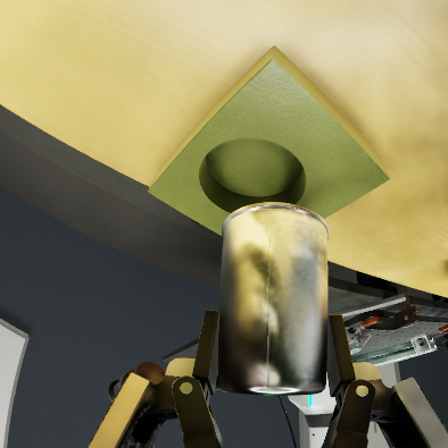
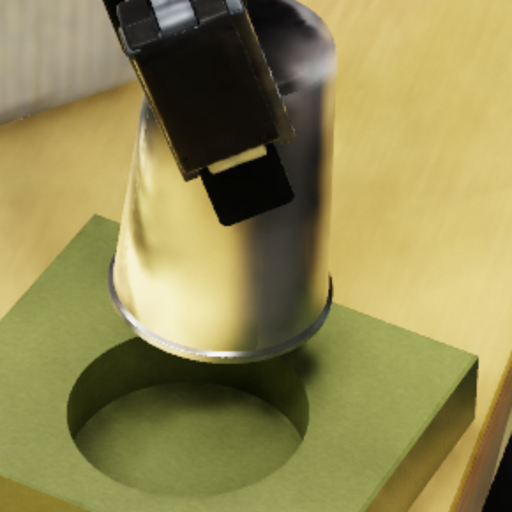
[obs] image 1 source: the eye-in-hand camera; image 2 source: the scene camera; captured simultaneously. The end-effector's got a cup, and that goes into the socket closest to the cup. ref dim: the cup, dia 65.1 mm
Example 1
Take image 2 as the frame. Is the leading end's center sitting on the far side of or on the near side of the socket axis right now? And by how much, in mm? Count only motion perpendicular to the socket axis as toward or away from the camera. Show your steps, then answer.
Image 2: leading end at (220, 287), socket at (188, 411)
Image 1: leading end at (275, 235), socket at (251, 183)
Let g be the gap along the axis, d the offset away from image 2's camera, and s the offset to the right in image 2
s ≈ 9.3 mm
In image 2 it looks 35.6 mm out along the axis: 0.72 g + 0.69 d = 35.6
In image 1 it looks 17.6 mm across the axis (right is positive): 0.99 d - 0.12 s = 17.6
Solving: g = 31.3 mm, d = 18.9 mm
So: Far side, 18.9 mm
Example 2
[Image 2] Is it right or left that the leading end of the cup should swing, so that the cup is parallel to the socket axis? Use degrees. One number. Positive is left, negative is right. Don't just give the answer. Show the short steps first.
Leading end at (220, 287)
20 mm back along its center line: (225, 234)
If it were straight, that would be at (220, 234)
The difference has a component of 5.3 px right
At about 3.51 px/mm, that's 5.3 / 3.51 = 1.5 mm
Its back end leans asin(1.5 / 20) = 4° that way, so its leading end points left
So: -4
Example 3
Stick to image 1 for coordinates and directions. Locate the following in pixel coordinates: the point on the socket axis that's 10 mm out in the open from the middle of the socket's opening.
(250, 194)
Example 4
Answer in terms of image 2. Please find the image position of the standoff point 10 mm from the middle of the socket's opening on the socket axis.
(188, 386)
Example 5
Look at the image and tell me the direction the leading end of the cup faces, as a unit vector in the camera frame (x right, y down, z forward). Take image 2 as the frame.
[-0.10, 0.76, 0.64]
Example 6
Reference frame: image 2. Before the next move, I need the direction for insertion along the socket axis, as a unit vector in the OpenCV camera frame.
[-0.02, 0.76, 0.65]
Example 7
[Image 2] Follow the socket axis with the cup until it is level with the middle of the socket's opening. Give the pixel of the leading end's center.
(220, 366)
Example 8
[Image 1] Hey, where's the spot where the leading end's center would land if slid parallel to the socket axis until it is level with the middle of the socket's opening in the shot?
(276, 198)
